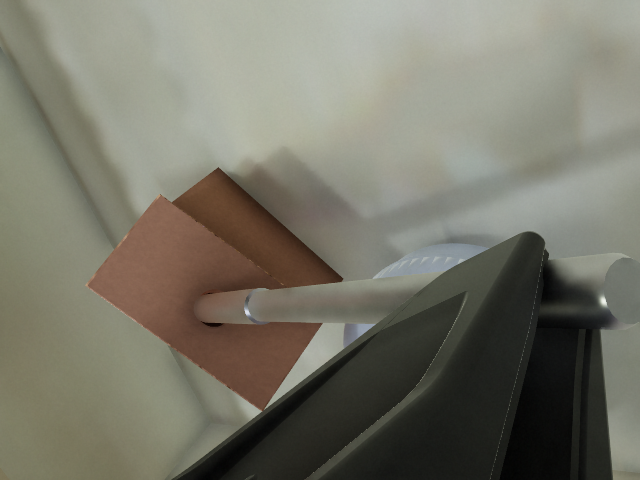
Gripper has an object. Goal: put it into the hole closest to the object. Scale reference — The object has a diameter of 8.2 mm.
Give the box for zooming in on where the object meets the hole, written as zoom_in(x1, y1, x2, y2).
zoom_in(140, 260, 240, 360)
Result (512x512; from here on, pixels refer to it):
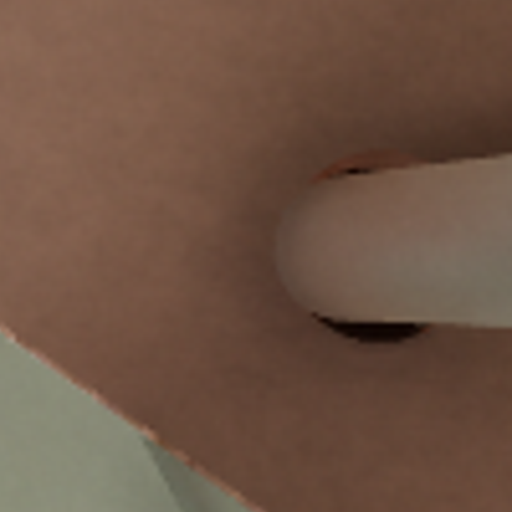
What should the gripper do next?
Tilt the object's rear end 11 degrees to the left and 3 degrees toward the top of the picture, pivoting on its leading end. Move the object 2 mm to the right. Then guide it straight in.
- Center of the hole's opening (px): (382, 245)
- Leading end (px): (345, 248)
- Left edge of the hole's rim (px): (283, 244)
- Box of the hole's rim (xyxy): [284, 150, 477, 342]
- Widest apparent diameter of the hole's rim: 195 px
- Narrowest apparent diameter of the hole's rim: 190 px
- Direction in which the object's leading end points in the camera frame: [-0.40, 0.10, 0.91]
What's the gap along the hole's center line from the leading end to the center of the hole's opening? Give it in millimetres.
Hard to tell when looking along the axis: roughly 0 to 12 mm. A side view would help.
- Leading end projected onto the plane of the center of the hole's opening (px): (344, 249)
